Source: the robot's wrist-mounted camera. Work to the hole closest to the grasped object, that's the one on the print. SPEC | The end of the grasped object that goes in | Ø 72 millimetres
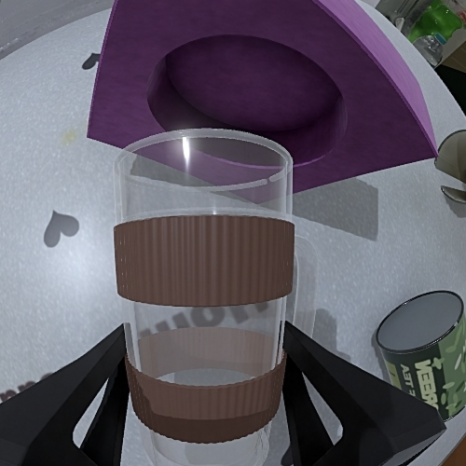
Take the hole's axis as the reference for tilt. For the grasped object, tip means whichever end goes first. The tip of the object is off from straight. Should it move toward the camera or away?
away
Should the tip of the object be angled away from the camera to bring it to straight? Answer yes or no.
yes
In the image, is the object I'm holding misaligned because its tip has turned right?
No
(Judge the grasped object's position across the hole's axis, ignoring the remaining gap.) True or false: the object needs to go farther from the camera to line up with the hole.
False
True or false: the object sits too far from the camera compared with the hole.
True
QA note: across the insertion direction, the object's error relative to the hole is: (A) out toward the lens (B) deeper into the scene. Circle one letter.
B
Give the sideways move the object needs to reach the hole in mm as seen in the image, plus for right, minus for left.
+11.4 mm
